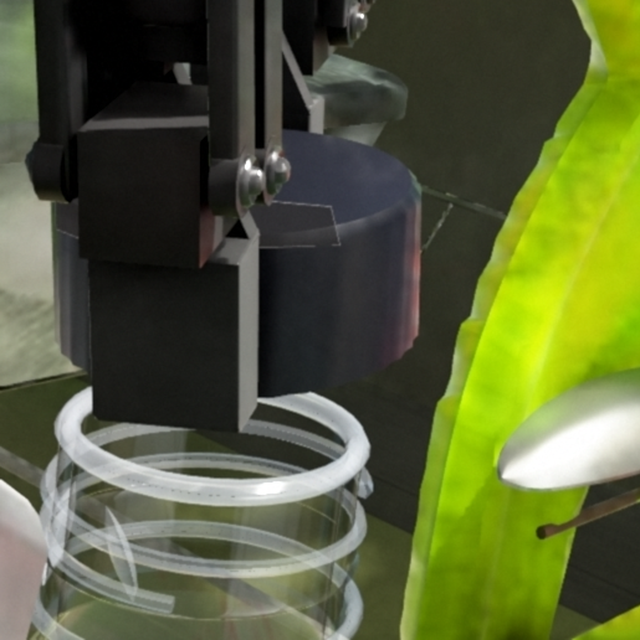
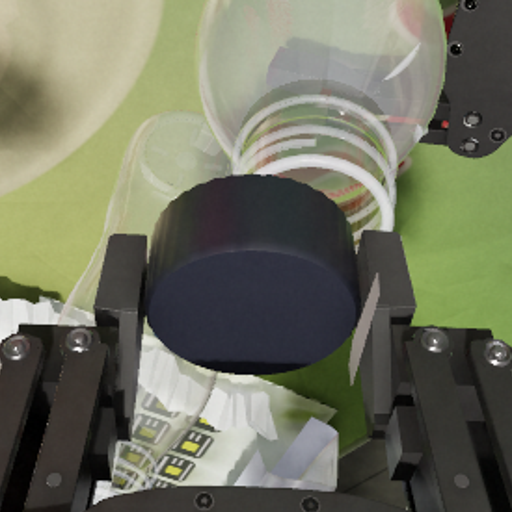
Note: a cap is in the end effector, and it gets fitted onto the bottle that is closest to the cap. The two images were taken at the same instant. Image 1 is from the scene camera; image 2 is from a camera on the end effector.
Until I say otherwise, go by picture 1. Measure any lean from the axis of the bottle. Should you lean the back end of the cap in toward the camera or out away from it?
away
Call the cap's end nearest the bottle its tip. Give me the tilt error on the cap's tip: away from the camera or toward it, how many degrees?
Away from the camera, 4°
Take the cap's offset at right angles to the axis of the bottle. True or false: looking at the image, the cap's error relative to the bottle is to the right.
True
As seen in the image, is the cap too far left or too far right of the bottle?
Too far right
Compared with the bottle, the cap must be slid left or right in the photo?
Left
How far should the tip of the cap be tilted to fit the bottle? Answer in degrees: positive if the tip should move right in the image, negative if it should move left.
-6°
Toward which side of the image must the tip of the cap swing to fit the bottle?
Left
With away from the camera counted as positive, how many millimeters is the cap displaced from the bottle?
11 mm
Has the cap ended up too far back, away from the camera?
Yes
